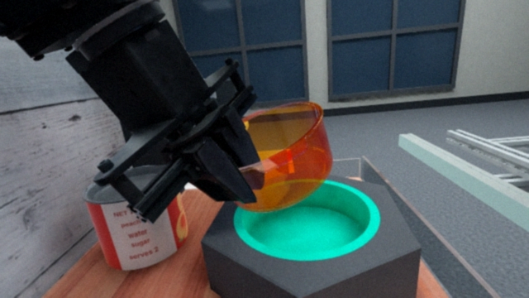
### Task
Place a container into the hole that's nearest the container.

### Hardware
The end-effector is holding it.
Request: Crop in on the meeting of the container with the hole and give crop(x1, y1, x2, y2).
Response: crop(140, 28, 410, 298)
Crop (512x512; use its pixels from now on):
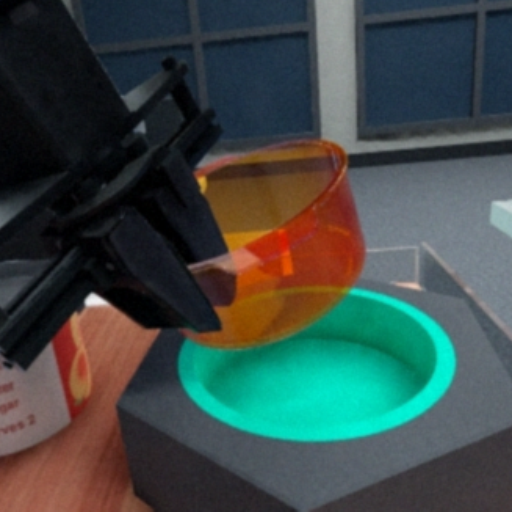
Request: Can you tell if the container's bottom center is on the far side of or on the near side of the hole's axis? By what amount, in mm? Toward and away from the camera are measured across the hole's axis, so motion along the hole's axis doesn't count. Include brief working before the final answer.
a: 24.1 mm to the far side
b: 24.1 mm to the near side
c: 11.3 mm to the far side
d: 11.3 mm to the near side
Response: Bottom at (269, 281), hole at (310, 343)
Gap along the axis ≈ 13.8 mm
Pushed straight in, it lands at (272, 313)
Its miss has a component of 32.6 px to the far side
Scale that way ≈ 1.35 px/mm
Offset = 32.6 / 1.35 = 24.1 mm
Answer: a
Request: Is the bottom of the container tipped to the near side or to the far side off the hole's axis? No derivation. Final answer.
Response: Far side
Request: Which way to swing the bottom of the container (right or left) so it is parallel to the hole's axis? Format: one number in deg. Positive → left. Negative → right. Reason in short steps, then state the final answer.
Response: Bottom at (269, 281)
30 mm back along its center line: (239, 218)
If it were straight, that would be at (263, 208)
The difference has a component of 24.2 px left
At about 2.69 px/mm, that's 24.2 / 2.69 = 9.0 mm
Its upper end leans asin(9.0 / 30) = 17° that way, so its bottom points right
Answer: +17
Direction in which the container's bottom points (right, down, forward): [0.40, 0.82, 0.41]
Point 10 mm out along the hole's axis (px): (309, 318)
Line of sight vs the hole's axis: 58°
